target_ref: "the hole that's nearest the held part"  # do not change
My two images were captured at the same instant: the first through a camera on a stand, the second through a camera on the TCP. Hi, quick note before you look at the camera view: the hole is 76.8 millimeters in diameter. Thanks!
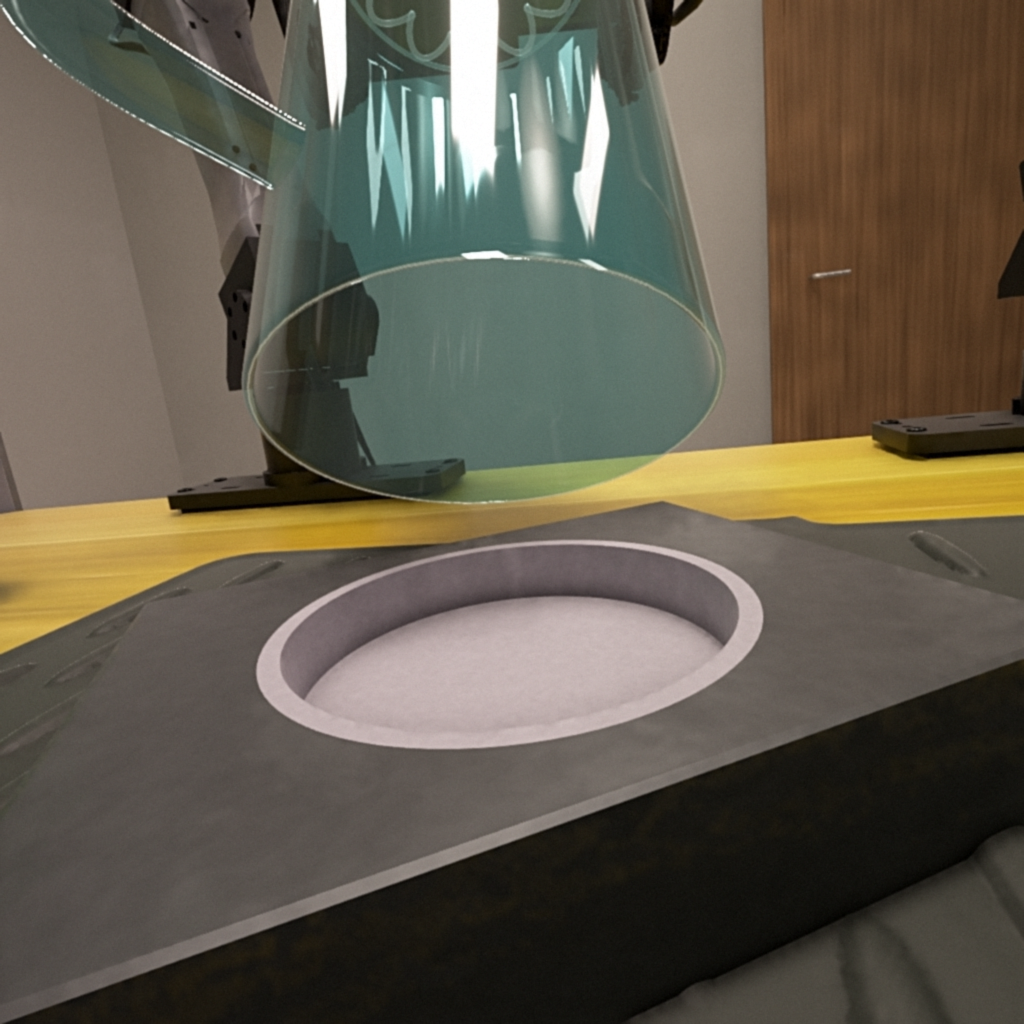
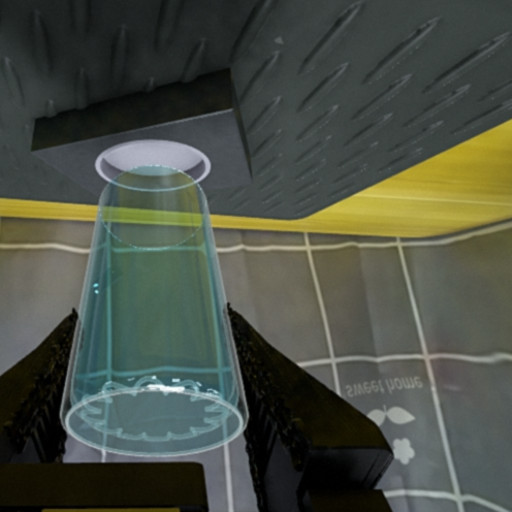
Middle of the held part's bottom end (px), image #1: [489, 421]
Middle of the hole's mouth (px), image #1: [507, 607]
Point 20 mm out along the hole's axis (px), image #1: [494, 497]
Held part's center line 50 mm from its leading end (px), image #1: [477, 194]
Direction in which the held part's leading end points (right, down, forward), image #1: [0.06, 0.93, -0.35]
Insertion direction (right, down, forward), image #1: [0.11, 0.97, 0.22]
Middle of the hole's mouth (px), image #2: [152, 169]
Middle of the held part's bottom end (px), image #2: [152, 211]
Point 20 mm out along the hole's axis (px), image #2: [152, 195]
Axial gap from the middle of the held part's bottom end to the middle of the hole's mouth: 3.3 cm
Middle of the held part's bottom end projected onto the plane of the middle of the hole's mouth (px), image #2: [153, 169]
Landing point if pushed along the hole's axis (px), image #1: [511, 605]
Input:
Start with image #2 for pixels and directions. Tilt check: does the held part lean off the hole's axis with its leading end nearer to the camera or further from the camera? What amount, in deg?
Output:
Further, 33°
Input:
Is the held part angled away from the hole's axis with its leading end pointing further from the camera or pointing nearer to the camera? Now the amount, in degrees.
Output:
Further, 33°
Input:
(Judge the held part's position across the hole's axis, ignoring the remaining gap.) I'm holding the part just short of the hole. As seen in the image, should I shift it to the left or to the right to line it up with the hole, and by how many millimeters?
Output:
To the left, 1 mm
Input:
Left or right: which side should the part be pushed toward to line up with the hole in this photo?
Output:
left
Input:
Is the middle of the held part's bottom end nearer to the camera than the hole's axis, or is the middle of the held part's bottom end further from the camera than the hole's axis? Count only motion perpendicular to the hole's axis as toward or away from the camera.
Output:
Nearer
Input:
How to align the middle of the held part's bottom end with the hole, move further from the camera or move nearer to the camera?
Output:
Further
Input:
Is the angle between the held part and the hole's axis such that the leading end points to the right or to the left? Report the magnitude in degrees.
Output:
Left, 1°
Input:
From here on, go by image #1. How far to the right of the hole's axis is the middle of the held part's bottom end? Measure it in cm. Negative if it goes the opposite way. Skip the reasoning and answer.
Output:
+0.1
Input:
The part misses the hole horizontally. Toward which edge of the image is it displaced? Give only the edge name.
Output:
right
